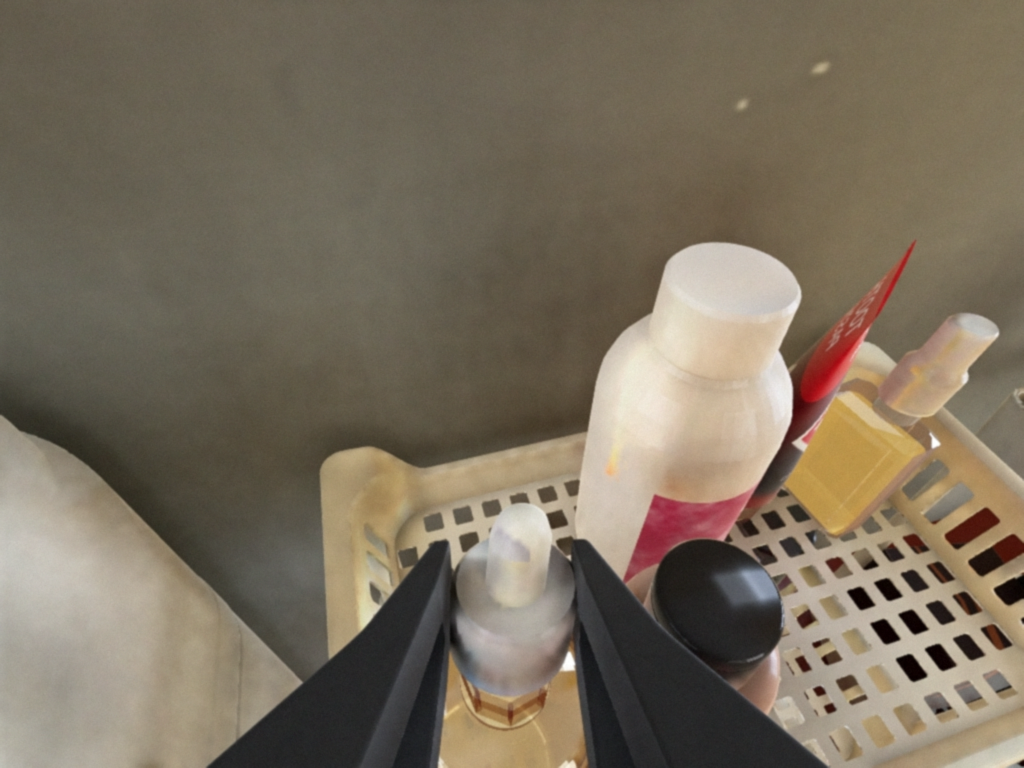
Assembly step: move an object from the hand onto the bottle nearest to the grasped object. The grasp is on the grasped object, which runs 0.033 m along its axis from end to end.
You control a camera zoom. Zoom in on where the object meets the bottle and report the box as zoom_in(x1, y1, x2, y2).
zoom_in(360, 498, 630, 768)
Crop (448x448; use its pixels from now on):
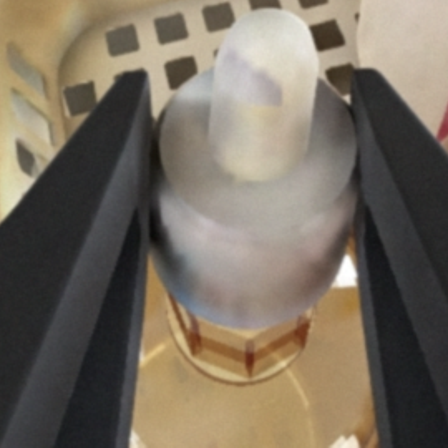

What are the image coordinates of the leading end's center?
[248, 223]

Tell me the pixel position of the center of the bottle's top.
[243, 259]

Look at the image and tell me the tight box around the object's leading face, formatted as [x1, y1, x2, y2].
[146, 135, 348, 329]

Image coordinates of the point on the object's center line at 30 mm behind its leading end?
[248, 61]

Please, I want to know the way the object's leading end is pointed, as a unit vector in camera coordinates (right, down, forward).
[0.00, 0.82, 0.57]

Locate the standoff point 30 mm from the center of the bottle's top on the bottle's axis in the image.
[243, 160]

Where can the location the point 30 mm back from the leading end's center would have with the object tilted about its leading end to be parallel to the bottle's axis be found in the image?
[249, 115]

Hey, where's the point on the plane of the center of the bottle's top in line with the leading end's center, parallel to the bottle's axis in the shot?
[247, 232]

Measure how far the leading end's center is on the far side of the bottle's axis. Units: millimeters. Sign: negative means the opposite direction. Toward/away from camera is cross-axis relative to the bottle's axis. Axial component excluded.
3

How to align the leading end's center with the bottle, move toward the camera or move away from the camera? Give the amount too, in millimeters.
Toward, 3 mm

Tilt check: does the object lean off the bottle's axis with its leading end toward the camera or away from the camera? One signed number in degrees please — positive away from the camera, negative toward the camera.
-11

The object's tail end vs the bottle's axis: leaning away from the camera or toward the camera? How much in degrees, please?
Away, 11 degrees
